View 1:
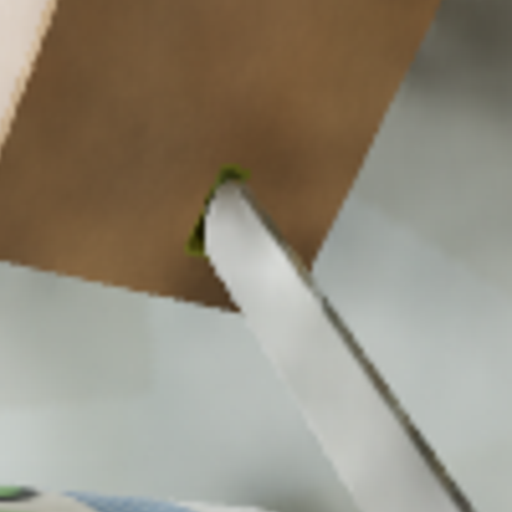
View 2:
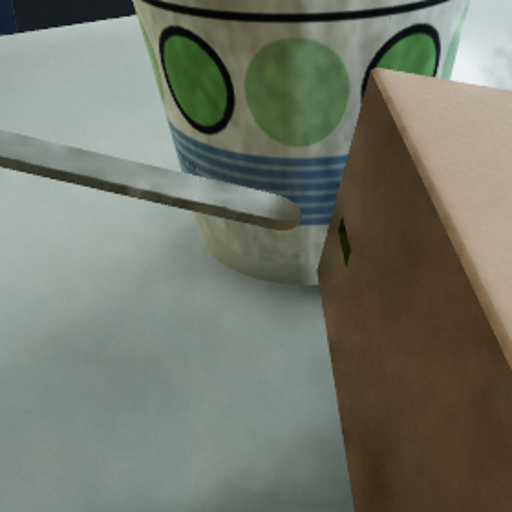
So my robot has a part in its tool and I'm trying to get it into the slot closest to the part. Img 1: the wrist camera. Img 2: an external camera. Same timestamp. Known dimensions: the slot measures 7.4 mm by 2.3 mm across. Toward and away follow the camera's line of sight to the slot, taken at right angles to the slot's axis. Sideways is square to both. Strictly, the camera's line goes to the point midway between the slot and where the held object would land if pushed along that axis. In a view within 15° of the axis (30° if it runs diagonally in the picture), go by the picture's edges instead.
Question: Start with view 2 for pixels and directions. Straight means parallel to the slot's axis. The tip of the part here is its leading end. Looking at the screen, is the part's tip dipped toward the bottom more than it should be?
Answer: Yes
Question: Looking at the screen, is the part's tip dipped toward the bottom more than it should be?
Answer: Yes
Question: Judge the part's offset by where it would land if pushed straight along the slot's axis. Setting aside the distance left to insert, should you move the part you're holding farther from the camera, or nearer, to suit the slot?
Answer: Farther
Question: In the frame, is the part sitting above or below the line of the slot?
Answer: Above
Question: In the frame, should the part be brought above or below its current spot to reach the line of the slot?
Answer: Below
